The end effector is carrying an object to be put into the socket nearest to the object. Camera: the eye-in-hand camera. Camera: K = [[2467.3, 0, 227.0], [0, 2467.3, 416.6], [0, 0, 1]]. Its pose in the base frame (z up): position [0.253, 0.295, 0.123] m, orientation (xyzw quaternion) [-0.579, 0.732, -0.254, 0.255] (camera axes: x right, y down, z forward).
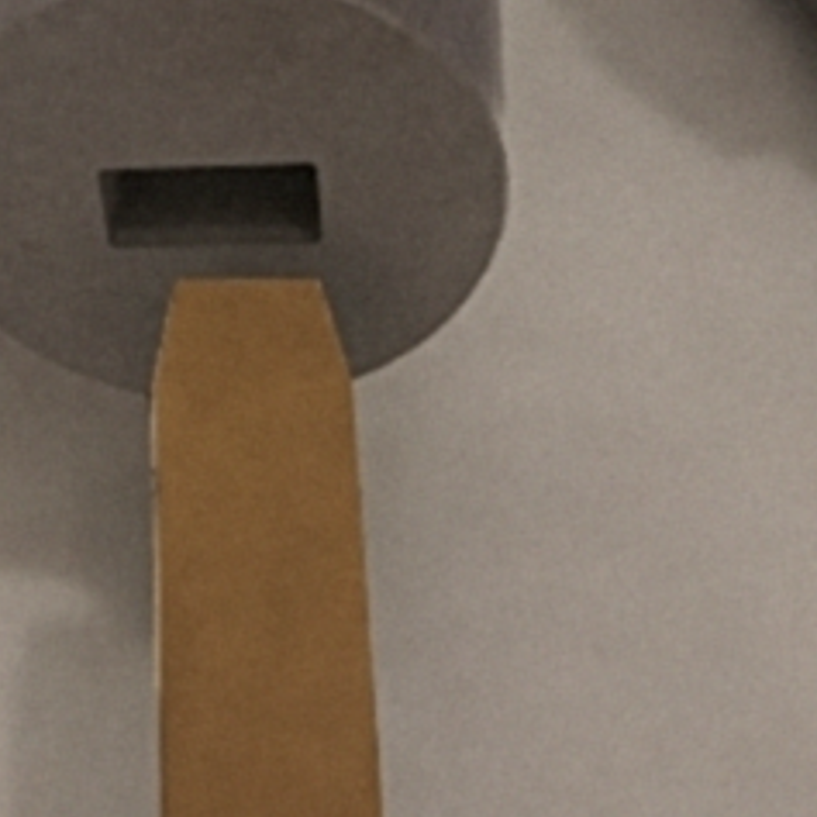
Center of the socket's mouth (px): [211, 206]
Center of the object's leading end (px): [246, 284]
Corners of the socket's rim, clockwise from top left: [96, 169], [317, 162], [322, 243], [109, 249]
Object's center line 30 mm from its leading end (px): [265, 711]
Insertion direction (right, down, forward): [0.04, -0.75, 0.67]
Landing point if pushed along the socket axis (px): [253, 155]
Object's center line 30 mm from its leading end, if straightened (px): [226, 673]

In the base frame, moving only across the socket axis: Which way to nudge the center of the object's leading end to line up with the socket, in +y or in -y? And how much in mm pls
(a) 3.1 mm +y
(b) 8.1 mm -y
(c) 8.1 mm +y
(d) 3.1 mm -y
a

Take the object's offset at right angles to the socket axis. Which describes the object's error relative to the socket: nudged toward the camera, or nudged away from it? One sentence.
It's nudged toward the camera.

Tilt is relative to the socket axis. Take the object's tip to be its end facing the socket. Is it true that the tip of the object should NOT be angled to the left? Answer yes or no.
yes

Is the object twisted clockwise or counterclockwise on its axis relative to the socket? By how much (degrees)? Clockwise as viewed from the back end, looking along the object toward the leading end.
Clockwise, 6°

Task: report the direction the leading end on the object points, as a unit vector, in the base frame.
[0.97, -0.18, 0.14]

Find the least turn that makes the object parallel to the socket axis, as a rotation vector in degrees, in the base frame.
[2, 8, -4]

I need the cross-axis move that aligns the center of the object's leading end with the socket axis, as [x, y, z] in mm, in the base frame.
[0.8, 3.1, -4.6]

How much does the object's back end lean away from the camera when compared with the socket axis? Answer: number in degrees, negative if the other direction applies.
+7

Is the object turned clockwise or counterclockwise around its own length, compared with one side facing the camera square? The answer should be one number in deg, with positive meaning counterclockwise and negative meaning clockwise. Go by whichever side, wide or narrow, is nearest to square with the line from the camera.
-4
